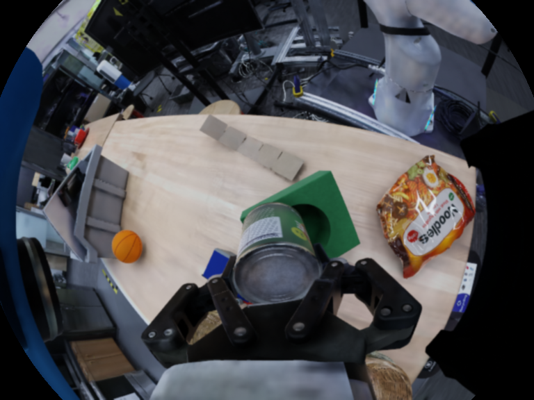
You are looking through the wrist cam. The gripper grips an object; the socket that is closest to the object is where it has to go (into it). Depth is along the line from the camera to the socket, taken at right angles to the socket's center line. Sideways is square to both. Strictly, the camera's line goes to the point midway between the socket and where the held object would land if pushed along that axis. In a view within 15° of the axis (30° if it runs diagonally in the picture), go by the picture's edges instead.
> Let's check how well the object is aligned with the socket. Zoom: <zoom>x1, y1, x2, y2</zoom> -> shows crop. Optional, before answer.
<zoom>180, 140, 390, 350</zoom>
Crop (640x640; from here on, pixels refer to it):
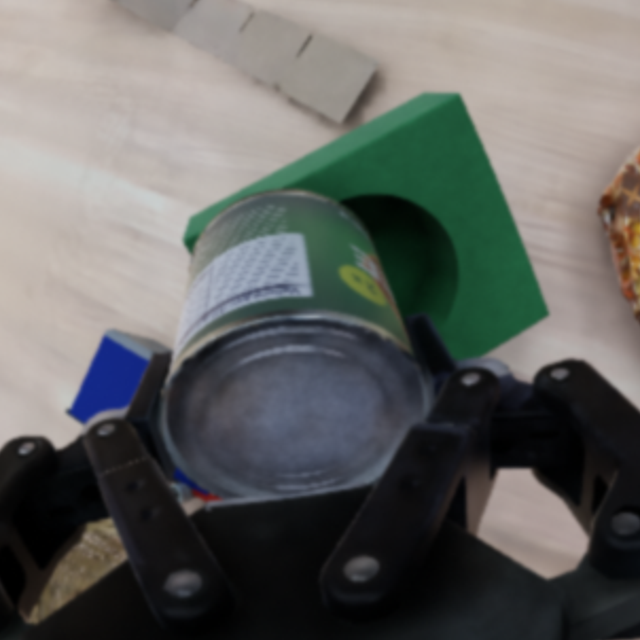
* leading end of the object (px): (284, 277)
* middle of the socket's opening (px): (371, 286)
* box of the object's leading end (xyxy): [190, 189, 379, 352]
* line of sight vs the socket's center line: 23°
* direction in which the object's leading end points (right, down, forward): [-0.01, -0.35, 0.94]
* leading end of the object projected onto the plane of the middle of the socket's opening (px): (282, 270)
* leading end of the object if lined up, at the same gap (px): (376, 293)

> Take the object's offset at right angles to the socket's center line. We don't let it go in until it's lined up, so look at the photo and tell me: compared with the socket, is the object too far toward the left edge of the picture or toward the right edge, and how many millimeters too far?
Toward the left edge, 26 mm

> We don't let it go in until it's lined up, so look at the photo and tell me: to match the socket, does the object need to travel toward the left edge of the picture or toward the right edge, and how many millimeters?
Toward the right edge, 26 mm

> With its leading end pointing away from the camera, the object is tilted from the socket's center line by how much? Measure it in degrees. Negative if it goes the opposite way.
-9

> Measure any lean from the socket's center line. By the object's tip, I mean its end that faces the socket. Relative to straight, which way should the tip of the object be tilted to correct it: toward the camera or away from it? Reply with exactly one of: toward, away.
away

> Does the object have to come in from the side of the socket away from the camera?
No
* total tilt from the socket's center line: 12°
